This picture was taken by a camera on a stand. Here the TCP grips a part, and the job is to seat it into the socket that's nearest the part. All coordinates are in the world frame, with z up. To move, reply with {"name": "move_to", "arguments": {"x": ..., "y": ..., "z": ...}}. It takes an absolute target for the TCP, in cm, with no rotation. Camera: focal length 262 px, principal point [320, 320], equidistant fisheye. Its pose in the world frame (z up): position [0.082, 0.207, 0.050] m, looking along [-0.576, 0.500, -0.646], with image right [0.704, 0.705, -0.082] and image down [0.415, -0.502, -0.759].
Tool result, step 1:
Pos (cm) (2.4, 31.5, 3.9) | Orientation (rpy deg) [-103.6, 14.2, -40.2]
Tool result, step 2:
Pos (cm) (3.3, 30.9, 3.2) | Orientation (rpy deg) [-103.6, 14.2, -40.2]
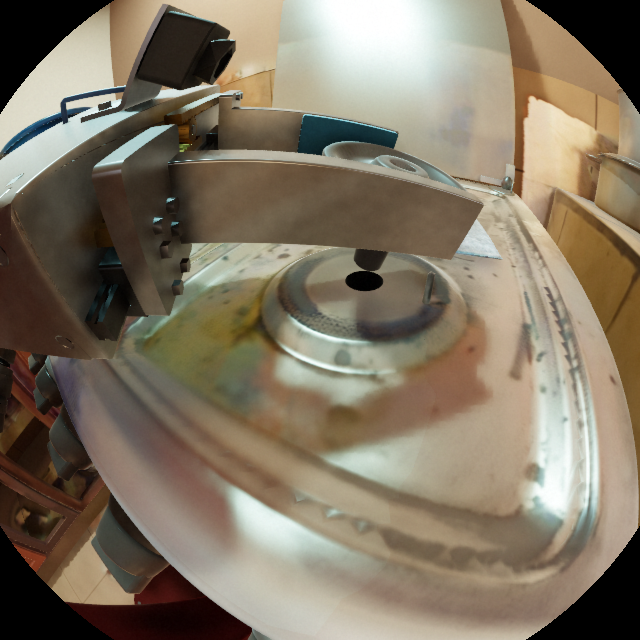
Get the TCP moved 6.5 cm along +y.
{"name": "move_to", "arguments": {"x": 3.3, "y": 37.4, "z": 3.2}}

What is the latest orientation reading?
[-103.6, 14.2, -40.2]

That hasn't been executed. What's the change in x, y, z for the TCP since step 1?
(0.9, -0.6, -0.7)
